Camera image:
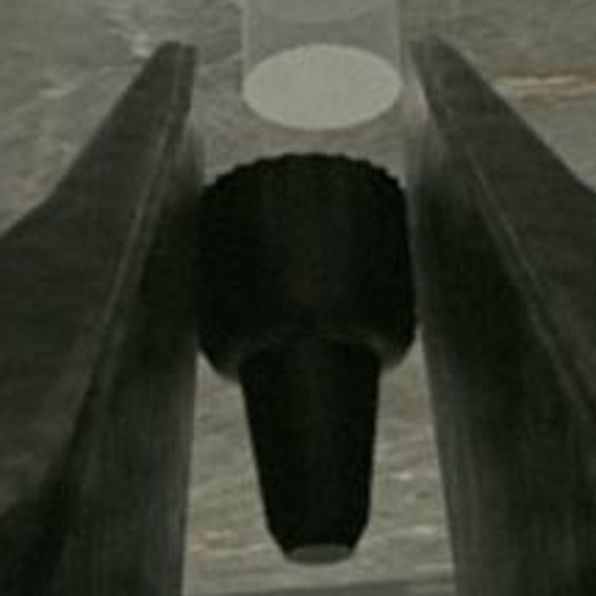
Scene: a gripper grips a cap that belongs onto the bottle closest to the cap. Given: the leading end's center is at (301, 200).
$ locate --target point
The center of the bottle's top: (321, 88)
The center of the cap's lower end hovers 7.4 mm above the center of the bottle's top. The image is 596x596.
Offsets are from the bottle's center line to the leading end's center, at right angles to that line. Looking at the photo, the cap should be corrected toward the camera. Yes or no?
Yes
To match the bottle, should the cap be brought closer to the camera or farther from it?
Closer
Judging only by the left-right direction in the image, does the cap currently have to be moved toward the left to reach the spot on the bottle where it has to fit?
No
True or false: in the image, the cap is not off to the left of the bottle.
False
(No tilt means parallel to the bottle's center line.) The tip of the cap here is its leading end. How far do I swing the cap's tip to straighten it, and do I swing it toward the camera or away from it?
2.3°, away from the camera
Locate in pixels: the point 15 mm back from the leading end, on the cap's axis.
(311, 400)
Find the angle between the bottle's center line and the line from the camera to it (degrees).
58.2
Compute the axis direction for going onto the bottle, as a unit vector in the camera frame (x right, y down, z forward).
[-0.05, -0.78, 0.62]
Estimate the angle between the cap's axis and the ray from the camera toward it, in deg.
63.6
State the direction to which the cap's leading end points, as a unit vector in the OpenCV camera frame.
[-0.07, -0.81, 0.59]
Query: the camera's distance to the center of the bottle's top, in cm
14.7 cm
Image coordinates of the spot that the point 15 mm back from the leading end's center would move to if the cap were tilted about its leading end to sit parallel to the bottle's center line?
(306, 396)
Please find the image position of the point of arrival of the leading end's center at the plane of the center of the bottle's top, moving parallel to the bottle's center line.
(298, 113)
